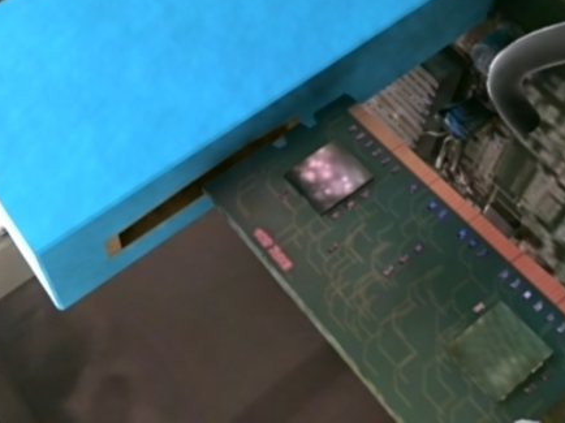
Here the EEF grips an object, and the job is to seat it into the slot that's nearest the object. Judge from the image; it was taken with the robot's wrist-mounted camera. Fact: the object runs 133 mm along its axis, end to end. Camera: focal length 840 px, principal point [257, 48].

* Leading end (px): [277, 139]
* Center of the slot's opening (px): [207, 181]
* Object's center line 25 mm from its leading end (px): [377, 243]
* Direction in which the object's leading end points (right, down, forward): [-0.60, -0.58, 0.56]
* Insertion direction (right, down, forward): [-0.62, -0.64, 0.46]
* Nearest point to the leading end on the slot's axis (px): [215, 190]
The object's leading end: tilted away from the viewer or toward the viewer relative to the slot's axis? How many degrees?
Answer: 7° away
